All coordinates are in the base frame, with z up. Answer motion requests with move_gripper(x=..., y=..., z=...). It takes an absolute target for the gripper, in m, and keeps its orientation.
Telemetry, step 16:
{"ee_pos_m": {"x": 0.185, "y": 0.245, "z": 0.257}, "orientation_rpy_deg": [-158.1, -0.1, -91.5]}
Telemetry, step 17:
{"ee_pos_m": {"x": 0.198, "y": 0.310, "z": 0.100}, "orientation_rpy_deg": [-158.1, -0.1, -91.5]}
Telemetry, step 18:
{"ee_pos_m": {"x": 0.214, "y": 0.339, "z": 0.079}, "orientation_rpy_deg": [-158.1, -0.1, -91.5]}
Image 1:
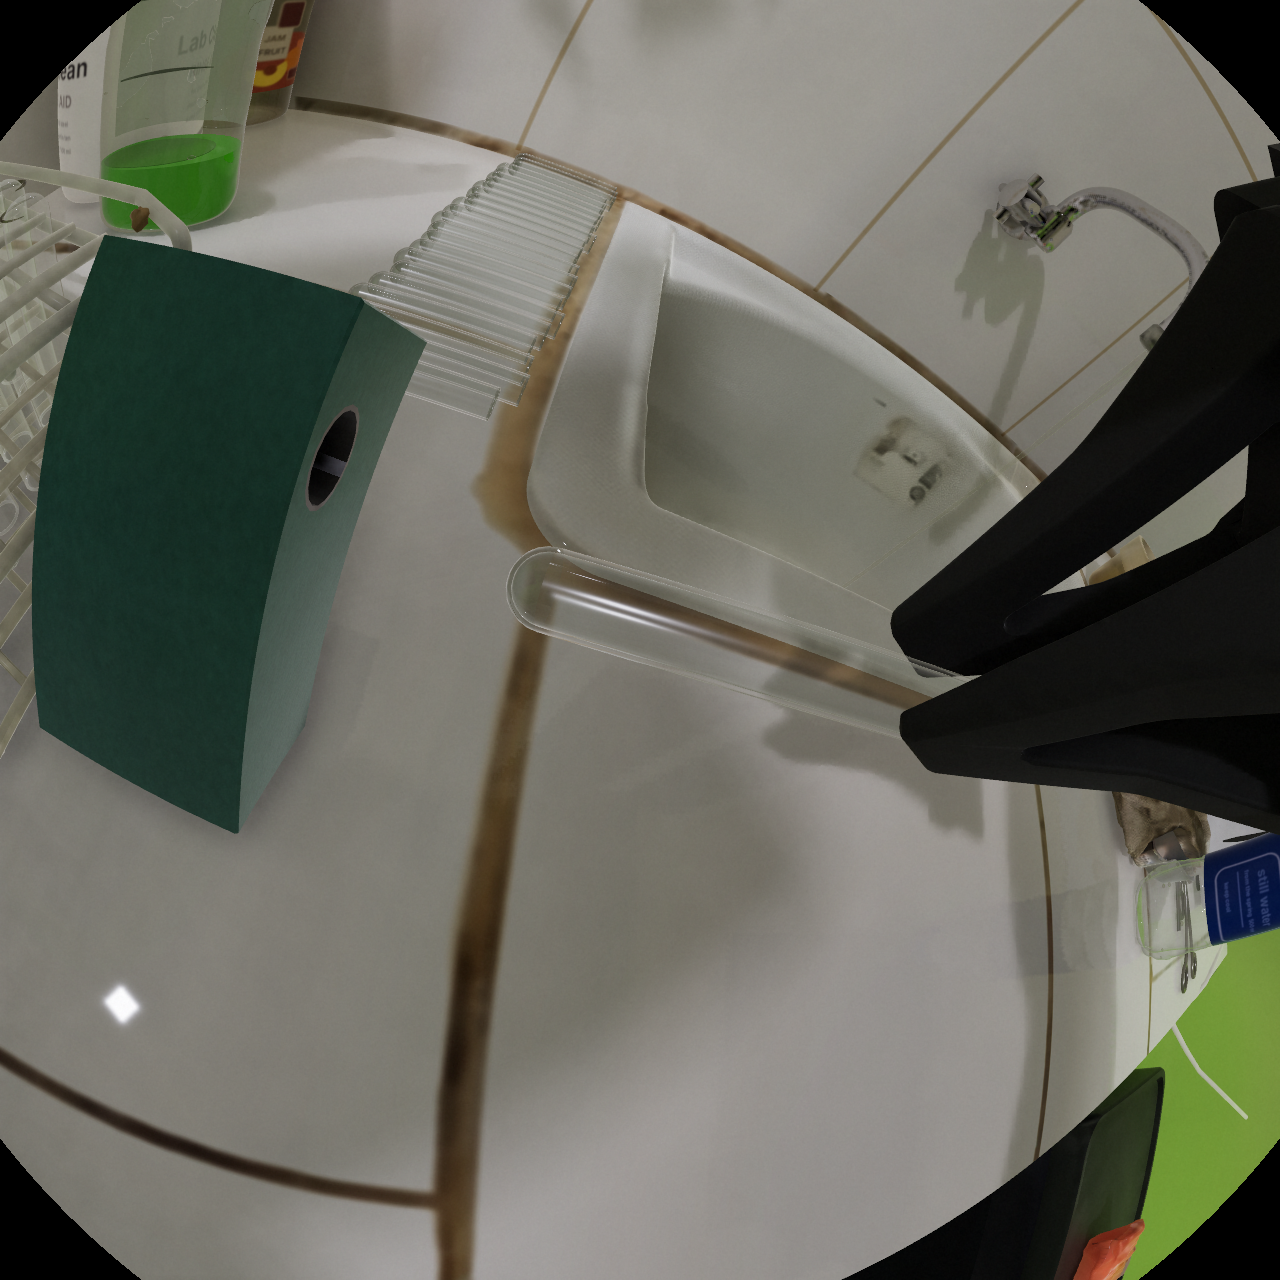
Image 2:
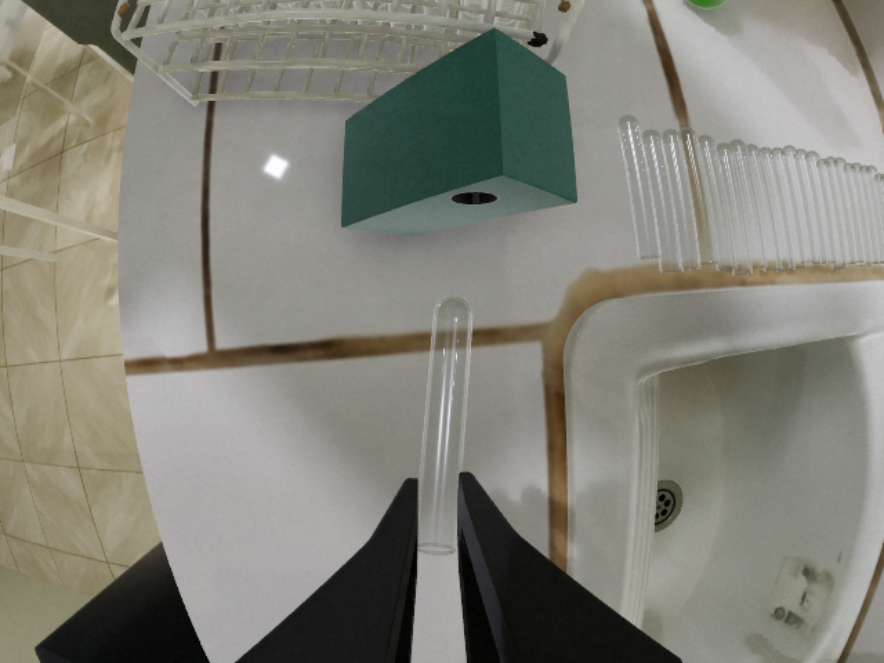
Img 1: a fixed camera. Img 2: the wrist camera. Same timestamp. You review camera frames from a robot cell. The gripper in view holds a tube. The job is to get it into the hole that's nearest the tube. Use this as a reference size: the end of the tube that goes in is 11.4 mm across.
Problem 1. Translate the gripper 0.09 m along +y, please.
move_gripper(x=0.214, y=0.429, z=0.079)
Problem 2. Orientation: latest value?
[-158.1, -0.1, -91.5]
